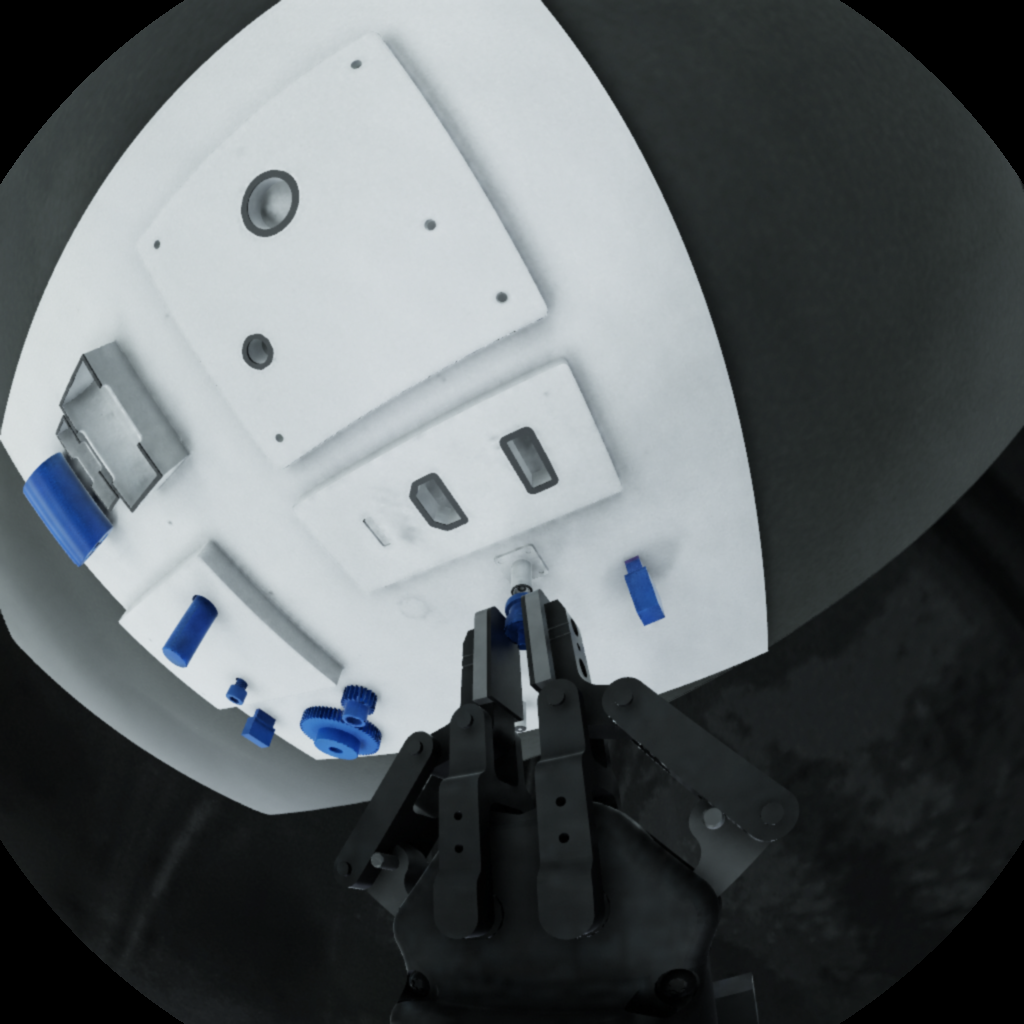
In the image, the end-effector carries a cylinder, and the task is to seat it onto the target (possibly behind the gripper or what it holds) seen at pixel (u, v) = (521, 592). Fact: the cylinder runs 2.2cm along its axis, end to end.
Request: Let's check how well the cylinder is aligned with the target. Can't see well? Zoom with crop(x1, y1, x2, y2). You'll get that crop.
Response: crop(450, 550, 580, 680)
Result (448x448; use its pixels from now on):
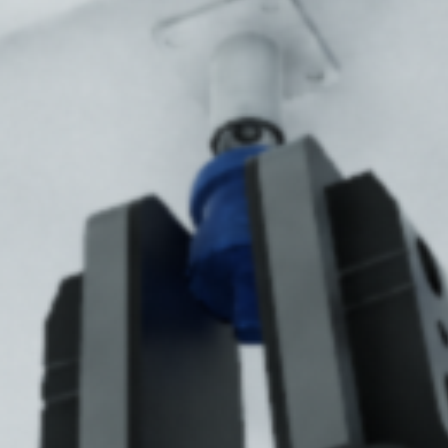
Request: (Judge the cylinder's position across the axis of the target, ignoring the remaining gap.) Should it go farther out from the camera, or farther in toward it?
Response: Farther in toward the camera, 3 mm.
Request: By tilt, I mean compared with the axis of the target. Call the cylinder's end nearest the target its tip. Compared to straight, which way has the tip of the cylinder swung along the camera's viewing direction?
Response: Away from the camera
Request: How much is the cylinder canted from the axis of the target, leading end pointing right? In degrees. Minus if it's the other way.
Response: 1
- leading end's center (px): (254, 192)
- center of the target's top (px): (248, 146)
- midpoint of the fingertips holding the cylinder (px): (242, 273)
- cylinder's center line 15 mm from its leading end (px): (252, 285)
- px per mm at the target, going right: 8.9
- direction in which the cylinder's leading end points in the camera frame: [0.03, -0.47, 0.88]
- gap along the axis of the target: 4 mm
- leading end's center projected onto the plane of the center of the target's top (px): (253, 165)
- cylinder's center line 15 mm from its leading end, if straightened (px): (256, 295)
